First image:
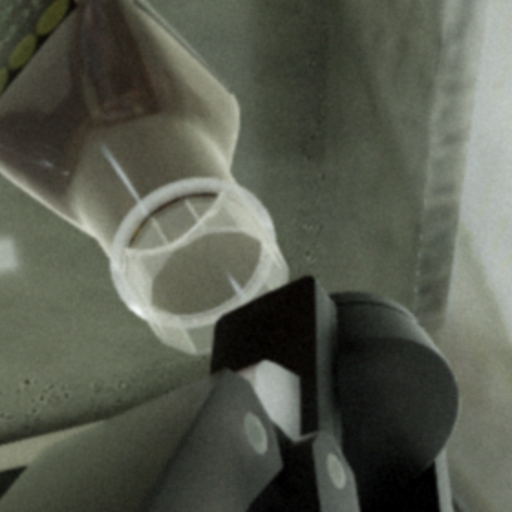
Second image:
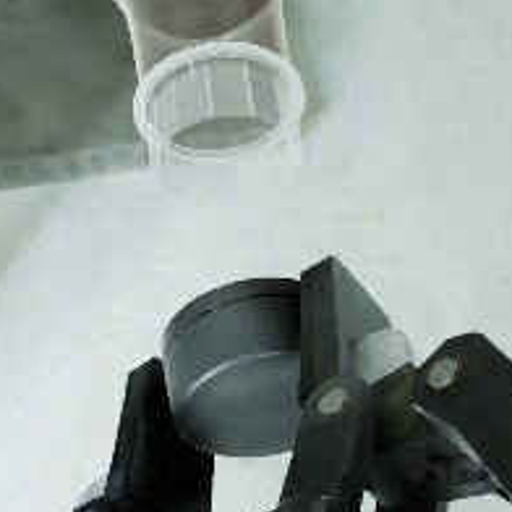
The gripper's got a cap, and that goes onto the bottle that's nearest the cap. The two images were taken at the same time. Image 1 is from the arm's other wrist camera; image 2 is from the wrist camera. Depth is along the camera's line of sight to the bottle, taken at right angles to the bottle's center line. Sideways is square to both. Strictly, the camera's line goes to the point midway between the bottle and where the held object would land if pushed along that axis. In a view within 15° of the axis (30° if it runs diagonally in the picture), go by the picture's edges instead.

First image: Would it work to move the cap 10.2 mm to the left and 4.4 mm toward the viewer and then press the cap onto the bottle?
Not yet. Swing the cap's tail end 4.1° to the right and 5.8° away from the viewer, pivoting on its leading end. Then make that move, and push it straight on.
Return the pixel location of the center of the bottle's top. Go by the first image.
(218,293)
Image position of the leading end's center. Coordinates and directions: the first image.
(332,376)
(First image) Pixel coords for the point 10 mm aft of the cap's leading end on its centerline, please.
(349,405)
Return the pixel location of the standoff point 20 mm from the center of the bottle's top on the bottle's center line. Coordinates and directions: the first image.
(249,343)
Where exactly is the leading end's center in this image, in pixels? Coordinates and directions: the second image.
(252,336)
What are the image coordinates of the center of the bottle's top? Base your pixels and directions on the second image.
(227,163)
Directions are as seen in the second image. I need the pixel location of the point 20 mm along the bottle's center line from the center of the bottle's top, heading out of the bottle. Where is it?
(237,239)
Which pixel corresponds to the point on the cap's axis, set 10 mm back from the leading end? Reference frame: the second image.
(261,377)
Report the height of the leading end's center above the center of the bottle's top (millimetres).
36.6
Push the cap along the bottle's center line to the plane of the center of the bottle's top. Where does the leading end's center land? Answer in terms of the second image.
(232,193)
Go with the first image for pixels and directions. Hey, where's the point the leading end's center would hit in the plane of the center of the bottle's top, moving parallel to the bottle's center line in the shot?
(266,281)
